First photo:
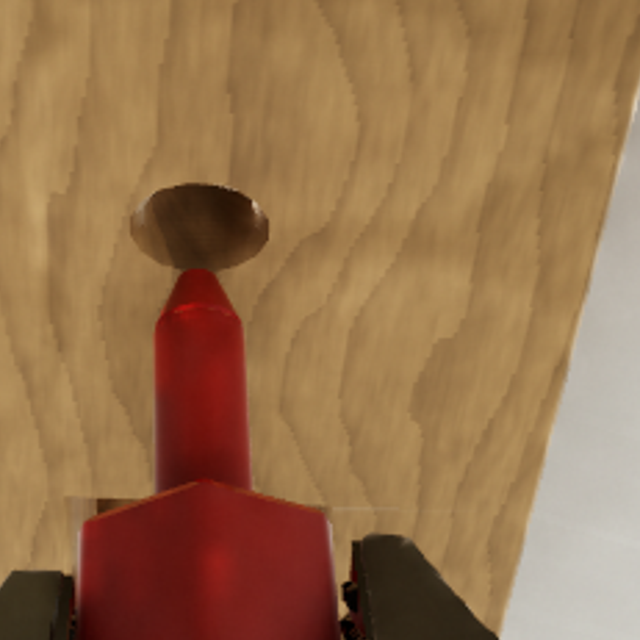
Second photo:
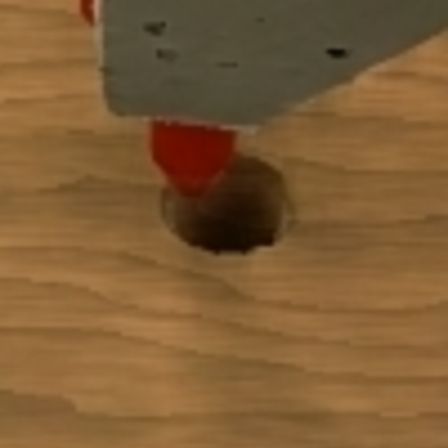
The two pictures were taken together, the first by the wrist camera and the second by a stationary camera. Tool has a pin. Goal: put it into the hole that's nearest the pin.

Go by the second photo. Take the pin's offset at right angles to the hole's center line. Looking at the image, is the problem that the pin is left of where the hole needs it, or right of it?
It's left of it.
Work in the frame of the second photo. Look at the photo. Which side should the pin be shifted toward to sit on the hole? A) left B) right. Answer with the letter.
B
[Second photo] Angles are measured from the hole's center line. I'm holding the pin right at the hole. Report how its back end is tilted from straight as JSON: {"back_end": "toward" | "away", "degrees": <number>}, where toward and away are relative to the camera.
{"back_end": "toward", "degrees": 3}
